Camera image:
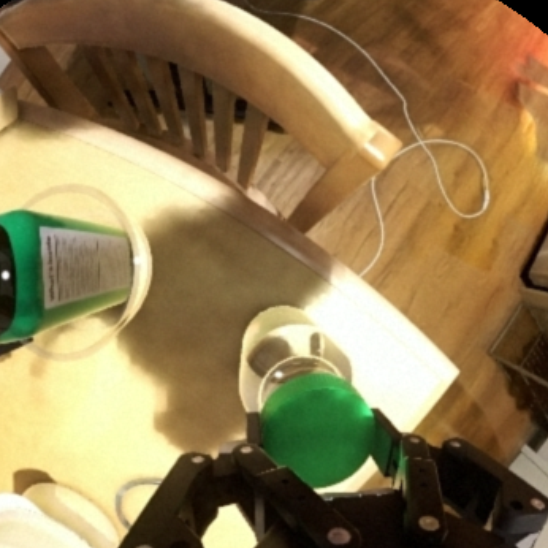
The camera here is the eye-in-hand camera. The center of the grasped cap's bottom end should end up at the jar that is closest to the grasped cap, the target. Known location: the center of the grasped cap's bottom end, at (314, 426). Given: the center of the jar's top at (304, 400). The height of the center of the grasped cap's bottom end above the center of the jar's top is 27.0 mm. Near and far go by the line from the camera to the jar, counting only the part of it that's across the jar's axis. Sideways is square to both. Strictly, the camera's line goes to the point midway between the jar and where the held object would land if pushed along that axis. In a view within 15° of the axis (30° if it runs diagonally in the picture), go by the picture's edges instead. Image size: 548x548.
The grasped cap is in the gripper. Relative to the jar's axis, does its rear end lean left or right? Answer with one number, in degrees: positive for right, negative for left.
1.0
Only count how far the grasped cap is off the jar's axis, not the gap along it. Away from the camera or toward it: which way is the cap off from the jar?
away
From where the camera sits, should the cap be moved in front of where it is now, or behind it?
in front
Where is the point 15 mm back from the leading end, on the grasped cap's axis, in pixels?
(319, 441)
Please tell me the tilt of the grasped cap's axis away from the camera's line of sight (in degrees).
31.4 degrees
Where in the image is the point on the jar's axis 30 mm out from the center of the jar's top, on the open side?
(312, 424)
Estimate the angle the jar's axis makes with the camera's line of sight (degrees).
25.9 degrees
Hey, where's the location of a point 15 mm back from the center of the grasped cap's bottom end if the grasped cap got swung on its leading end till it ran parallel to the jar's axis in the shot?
(319, 441)
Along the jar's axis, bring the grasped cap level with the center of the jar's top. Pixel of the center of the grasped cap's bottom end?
(306, 404)
